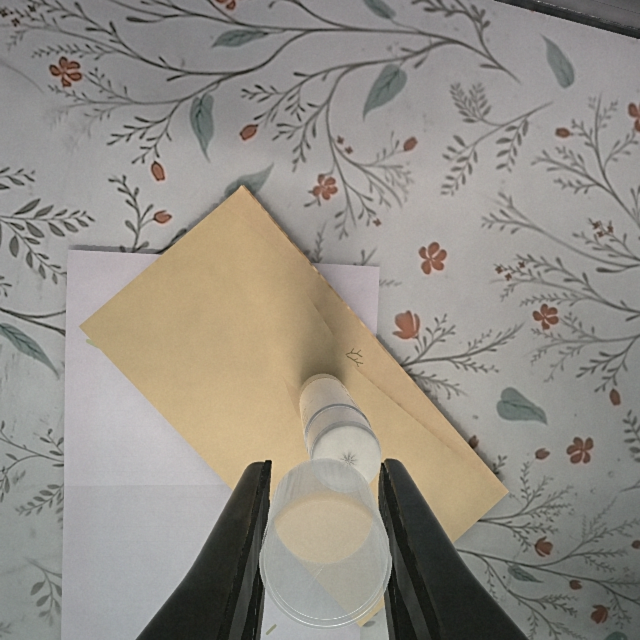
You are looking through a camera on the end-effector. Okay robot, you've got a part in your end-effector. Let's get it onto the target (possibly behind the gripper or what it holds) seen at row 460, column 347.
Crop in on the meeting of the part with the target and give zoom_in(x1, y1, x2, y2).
zoom_in(220, 400, 460, 640)
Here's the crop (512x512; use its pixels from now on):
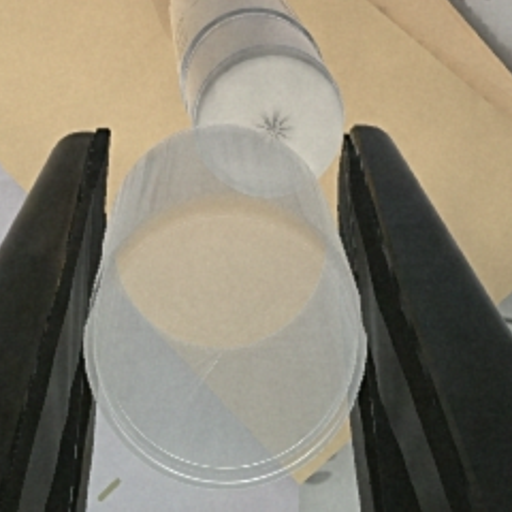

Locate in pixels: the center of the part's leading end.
(220, 237)

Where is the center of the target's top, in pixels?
(272, 129)

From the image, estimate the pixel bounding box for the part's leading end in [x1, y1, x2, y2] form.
[107, 123, 333, 354]

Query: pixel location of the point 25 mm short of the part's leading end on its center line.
(225, 346)

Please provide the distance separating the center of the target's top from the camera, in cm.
14.4 cm

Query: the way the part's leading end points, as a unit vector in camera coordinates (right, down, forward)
[-0.01, 0.06, 1.00]

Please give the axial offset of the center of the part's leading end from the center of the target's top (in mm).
29.8 mm

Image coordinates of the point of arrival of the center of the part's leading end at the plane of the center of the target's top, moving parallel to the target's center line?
(202, 139)

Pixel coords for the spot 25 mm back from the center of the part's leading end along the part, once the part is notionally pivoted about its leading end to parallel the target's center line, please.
(245, 375)

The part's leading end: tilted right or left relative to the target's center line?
Right

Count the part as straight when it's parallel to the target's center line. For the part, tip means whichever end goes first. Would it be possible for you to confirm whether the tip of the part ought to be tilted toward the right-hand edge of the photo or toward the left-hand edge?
It ought to be tilted toward the left-hand edge.

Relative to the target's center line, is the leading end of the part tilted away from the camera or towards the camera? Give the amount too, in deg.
Away, 7°

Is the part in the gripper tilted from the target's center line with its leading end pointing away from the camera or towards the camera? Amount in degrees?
Away, 7°
